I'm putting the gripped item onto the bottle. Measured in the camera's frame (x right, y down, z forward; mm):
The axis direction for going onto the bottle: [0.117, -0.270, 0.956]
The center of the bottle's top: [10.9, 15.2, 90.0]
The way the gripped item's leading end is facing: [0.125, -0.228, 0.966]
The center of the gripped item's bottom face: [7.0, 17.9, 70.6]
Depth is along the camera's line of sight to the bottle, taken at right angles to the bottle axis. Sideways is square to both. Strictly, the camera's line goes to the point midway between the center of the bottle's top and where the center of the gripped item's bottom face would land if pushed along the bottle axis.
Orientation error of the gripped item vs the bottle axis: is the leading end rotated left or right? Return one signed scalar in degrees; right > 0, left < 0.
0

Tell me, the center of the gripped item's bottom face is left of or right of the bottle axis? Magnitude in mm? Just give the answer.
left, 1.6 mm

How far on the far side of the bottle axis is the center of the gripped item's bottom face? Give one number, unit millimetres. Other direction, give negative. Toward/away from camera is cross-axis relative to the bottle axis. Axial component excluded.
-2.7

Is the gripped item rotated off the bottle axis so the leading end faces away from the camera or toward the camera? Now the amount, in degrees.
away, 3°
